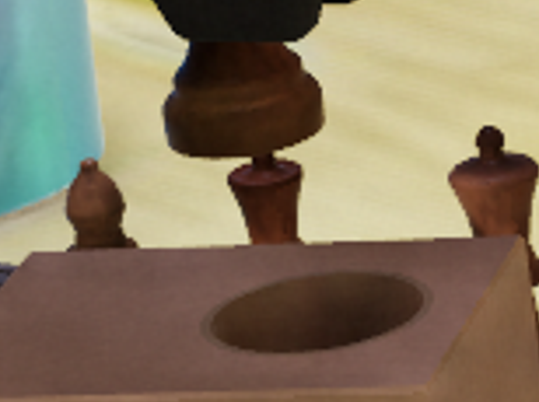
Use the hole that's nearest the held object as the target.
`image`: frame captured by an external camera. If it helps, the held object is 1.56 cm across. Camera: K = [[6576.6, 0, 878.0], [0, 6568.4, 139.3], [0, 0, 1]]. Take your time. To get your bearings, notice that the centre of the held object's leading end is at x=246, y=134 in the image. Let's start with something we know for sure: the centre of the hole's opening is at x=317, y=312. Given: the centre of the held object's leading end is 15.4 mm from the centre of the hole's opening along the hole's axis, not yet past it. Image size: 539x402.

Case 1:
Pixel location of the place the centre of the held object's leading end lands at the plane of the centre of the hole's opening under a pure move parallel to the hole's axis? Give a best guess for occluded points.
x=268, y=282
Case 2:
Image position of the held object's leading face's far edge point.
x=243, y=110
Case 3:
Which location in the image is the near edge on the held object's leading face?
x=250, y=158
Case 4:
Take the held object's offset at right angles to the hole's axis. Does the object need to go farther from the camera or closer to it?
Closer to the camera, by 10.4 mm.
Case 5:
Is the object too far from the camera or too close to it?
Too far from the camera, by 10.4 mm.
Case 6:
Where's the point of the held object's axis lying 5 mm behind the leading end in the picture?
x=239, y=85
